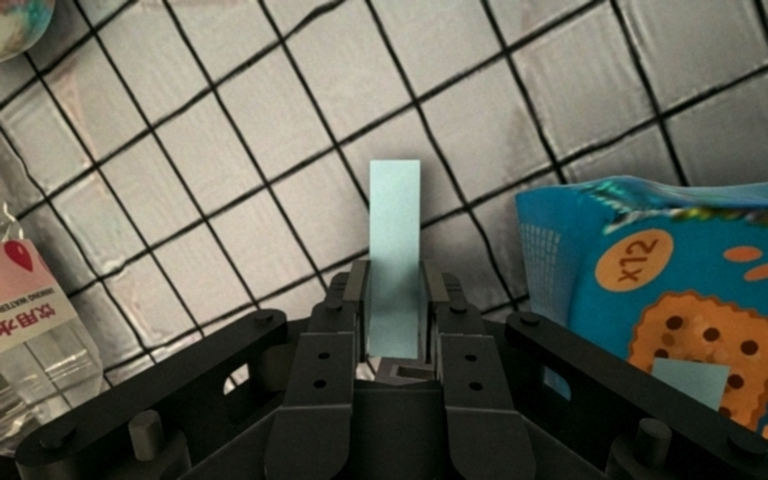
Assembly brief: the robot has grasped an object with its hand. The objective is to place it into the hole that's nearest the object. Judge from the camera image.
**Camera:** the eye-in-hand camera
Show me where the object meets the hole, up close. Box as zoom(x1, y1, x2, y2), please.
zoom(270, 140, 520, 390)
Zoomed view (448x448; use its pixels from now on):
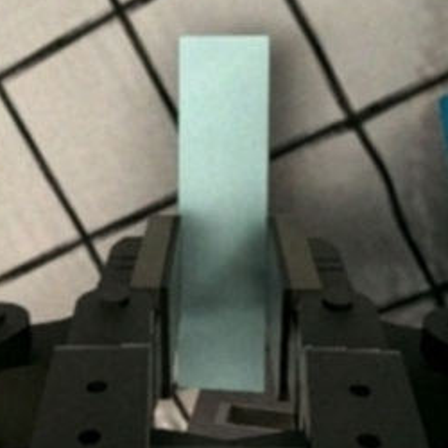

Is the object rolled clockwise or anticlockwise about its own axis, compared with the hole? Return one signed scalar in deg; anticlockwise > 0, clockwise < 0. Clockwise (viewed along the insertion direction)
+3

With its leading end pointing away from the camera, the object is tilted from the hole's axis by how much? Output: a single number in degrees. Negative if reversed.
-12

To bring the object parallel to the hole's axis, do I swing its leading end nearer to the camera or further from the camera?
further

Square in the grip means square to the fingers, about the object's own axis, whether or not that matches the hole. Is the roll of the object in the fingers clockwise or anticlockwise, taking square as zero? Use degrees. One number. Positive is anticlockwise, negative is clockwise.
-7

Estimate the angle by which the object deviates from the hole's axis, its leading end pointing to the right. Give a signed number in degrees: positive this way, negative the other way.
+2

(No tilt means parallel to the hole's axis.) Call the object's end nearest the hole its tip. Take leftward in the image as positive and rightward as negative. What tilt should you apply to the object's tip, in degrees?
2°
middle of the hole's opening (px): [278, 420]
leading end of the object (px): [221, 386]
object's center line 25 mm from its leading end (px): [222, 274]
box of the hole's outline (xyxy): [224, 404, 331, 437]
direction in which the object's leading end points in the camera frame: [-0.01, 1.00, 0.08]
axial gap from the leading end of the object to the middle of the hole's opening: 8 mm
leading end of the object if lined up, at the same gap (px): [280, 389]
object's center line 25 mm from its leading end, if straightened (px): [224, 282]
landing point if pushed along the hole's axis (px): [220, 417]
